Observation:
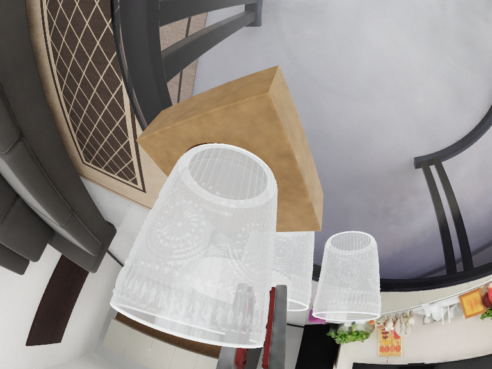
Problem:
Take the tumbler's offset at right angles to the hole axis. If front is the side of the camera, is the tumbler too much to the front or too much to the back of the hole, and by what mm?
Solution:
Too much to the front, 8.9 mm.
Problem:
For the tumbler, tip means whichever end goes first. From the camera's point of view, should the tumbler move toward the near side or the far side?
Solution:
Toward the far side.
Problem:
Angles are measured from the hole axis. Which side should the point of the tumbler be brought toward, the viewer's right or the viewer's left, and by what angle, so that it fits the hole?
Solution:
The viewer's right, 5°
